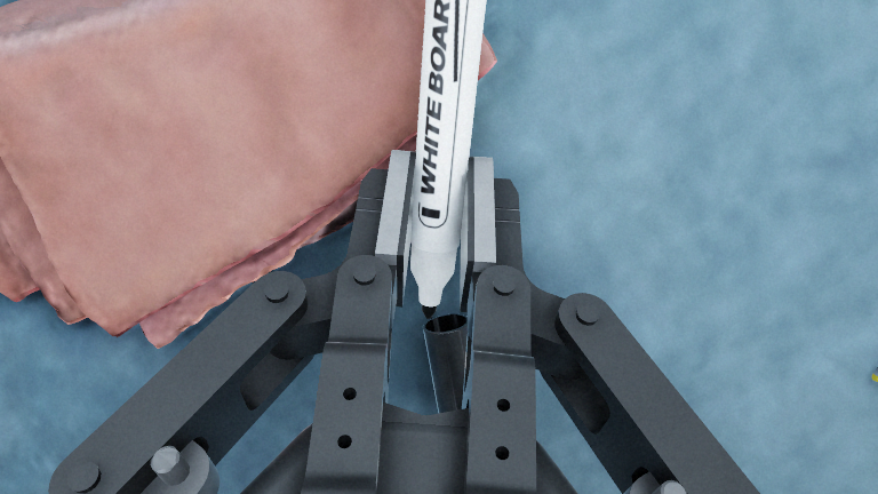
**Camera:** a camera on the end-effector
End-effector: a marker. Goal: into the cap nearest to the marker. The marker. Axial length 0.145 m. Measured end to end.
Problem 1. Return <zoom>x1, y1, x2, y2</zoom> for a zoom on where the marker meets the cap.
<zoom>360, 190, 540, 370</zoom>
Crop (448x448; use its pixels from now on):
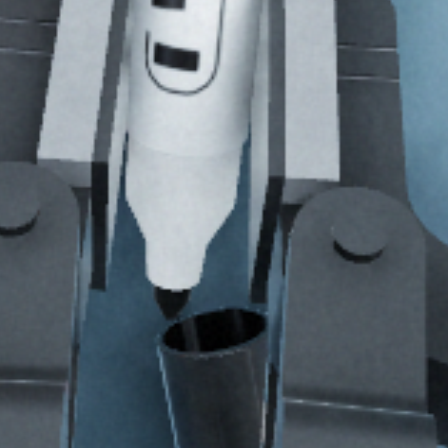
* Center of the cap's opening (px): [214, 330]
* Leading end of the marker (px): [170, 316]
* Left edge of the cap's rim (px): [162, 340]
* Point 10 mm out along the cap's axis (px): [201, 255]
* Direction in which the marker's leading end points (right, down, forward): [-0.08, 0.88, 0.47]
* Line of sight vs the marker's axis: 56 degrees
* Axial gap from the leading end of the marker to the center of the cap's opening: 3.5 mm
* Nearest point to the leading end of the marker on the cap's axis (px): [210, 304]
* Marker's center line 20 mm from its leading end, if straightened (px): [141, 161]
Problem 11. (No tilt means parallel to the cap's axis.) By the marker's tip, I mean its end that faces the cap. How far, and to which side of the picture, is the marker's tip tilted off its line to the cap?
13° to the left
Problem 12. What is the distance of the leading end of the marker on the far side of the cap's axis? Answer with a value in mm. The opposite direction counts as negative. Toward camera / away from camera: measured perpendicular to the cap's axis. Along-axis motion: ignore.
-1.6
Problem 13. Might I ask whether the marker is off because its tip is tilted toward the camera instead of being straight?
No
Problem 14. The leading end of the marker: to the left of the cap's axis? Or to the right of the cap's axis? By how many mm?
5.1 mm left
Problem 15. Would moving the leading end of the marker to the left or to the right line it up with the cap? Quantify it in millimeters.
5.1 mm right
